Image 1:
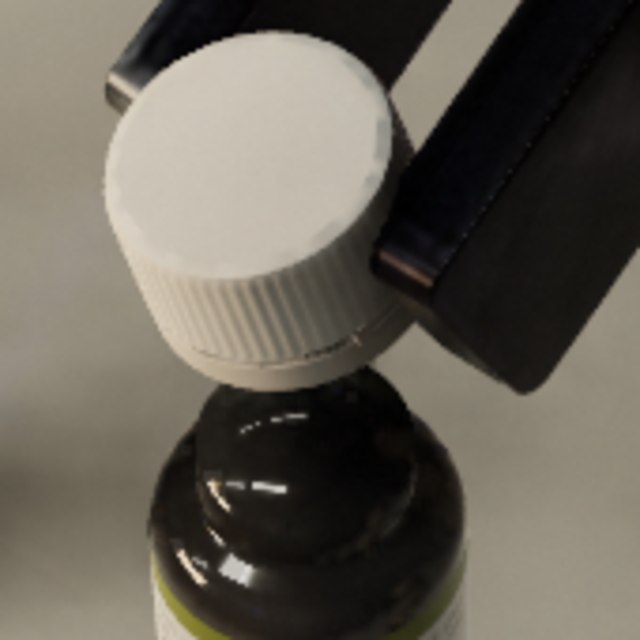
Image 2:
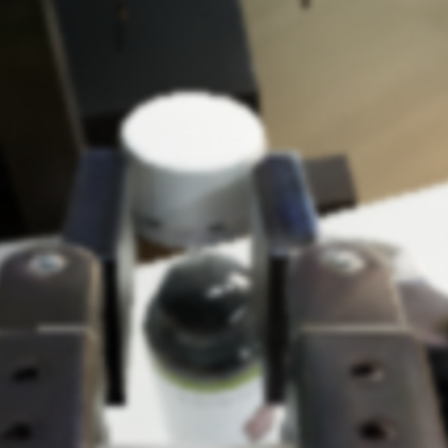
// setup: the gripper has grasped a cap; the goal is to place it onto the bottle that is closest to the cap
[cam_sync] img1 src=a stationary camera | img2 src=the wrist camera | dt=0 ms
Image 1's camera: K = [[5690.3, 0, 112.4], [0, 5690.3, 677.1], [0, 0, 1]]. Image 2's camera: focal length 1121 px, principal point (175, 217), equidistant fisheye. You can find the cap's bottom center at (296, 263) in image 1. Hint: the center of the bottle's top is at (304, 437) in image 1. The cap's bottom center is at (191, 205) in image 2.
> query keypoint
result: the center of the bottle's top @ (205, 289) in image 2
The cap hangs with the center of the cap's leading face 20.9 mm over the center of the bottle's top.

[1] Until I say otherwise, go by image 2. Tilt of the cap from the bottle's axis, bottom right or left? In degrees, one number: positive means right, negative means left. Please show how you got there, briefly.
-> Bottom at (191, 205)
10 mm back along its center line: (192, 151)
If it were straight, that would be at (185, 160)
The difference has a component of 8.8 px right
At about 6.86 px/mm, that's 8.8 / 6.86 = 1.3 mm
Its top leans asin(1.3 / 10) = 7° that way, so its bottom points left
Answer: -7

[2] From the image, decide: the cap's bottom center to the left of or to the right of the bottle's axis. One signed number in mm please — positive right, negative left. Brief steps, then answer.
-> Bottom at (191, 205), bottle at (205, 289)
Gap along the axis ≈ 20.9 mm
Pushed straight on, it lands at (203, 288)
Its miss has a component of 1.8 px left
Scale that way ≈ 6.02 px/mm
Offset = 1.8 / 6.02 = 0.3 mm
Answer: -0.3

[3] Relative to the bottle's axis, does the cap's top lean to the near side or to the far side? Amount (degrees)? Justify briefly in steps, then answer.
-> Bottom at (191, 205)
10 mm back along its center line: (192, 151)
If it were straight, that would be at (185, 160)
The difference has a component of 9.3 px to the far side
At about 4.93 px/mm, that's 9.3 / 4.93 = 1.9 mm
Its top leans asin(1.9 / 10) = 11° that way, so its bottom points to the near side
Answer: Far side, 11 deg
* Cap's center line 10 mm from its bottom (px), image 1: (261, 183)
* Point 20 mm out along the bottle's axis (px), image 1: (296, 266)
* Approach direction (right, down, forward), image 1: [0.05, 0.56, 0.82]
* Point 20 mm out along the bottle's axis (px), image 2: (194, 210)
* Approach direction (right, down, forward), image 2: [0.11, 0.65, 0.75]
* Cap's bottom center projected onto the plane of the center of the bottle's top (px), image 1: (305, 441)
